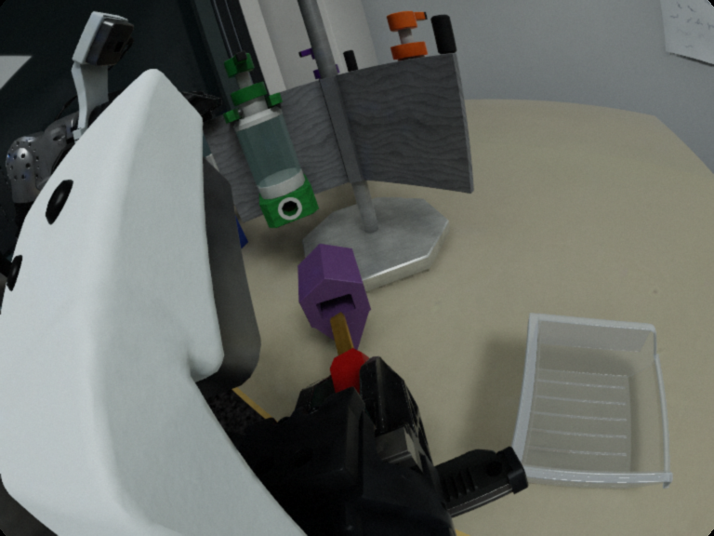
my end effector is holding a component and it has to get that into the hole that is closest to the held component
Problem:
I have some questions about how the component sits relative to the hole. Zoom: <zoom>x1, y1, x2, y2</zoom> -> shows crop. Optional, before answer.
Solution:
<zoom>240, 200, 430, 390</zoom>
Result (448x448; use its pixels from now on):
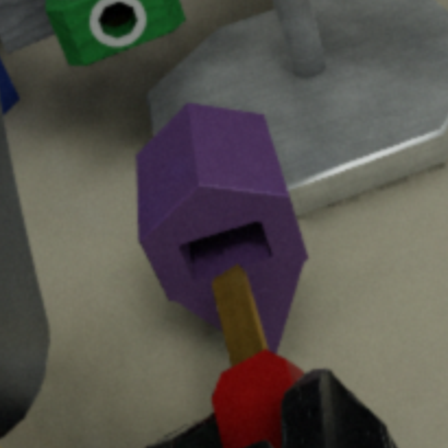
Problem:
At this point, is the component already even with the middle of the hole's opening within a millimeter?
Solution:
No
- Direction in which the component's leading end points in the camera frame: [-0.24, -0.64, 0.73]
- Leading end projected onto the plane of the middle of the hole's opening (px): (220, 233)
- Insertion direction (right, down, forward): [-0.17, -0.56, 0.81]
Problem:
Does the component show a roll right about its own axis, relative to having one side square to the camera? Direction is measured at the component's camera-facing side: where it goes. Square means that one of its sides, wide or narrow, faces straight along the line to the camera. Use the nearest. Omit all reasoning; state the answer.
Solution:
No
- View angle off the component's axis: 51 deg
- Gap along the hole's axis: 15.1 mm
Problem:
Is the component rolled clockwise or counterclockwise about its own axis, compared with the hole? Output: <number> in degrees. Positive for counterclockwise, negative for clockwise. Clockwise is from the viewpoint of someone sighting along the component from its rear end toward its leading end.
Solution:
19
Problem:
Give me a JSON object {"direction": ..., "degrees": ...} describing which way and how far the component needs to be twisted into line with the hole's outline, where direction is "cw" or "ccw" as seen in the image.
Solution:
{"direction": "cw", "degrees": 19}
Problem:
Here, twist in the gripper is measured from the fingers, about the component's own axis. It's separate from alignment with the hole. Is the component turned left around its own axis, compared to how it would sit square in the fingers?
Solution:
Yes
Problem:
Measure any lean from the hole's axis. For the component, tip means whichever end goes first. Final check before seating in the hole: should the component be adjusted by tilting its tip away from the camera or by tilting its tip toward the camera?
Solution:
It should be adjusted by tilting its tip 7° away from the camera.
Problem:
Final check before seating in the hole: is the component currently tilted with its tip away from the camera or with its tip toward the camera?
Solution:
It is tilted with its tip 7° toward the camera.
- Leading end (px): (227, 272)
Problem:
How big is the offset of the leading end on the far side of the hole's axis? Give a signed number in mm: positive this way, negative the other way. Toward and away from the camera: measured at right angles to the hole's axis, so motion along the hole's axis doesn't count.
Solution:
-6.7
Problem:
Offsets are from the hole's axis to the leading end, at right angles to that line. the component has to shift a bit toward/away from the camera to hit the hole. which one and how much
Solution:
away, 6.7 mm
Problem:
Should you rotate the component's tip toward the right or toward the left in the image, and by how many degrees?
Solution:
Toward the right, 3°
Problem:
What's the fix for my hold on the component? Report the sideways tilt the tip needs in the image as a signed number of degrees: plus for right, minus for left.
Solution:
3°
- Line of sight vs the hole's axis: 42 deg
